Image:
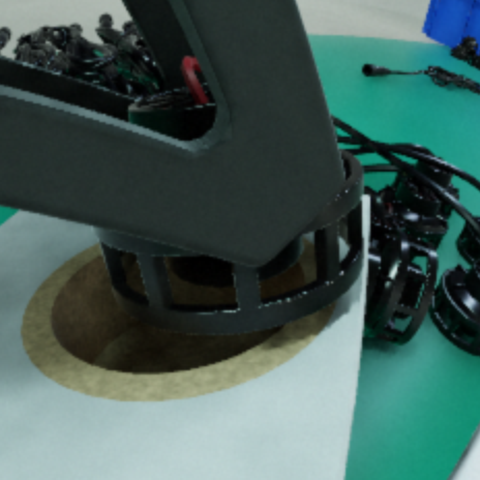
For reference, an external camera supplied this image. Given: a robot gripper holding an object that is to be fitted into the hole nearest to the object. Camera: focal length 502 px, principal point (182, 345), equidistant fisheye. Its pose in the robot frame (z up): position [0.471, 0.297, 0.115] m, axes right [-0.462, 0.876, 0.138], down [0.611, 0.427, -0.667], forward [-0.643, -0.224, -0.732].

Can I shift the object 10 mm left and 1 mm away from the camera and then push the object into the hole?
No. Tilt the object's rear end 2° right and 3° toward the camera, pivoting on its leading end. Then make that move, and push it straight in.
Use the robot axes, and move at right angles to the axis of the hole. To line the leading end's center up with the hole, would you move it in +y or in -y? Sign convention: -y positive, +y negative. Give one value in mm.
+8
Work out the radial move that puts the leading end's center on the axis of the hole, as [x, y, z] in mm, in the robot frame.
[4.5, -8.4, -2.9]
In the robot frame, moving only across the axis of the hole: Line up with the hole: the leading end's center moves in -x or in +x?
+x
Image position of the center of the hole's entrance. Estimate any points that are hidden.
(174, 285)
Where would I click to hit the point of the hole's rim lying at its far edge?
(172, 230)
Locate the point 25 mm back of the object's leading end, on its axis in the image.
(208, 98)
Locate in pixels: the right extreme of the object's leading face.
(357, 241)
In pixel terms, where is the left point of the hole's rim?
(52, 305)
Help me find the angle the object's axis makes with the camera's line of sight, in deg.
63°
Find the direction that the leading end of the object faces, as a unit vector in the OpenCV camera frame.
[0.19, 0.79, 0.58]
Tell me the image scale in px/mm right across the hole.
6.4
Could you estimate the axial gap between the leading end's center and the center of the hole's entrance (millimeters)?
3 mm
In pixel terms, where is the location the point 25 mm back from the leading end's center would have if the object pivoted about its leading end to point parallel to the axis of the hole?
(216, 98)
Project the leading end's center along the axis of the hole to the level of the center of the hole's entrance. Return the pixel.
(238, 278)
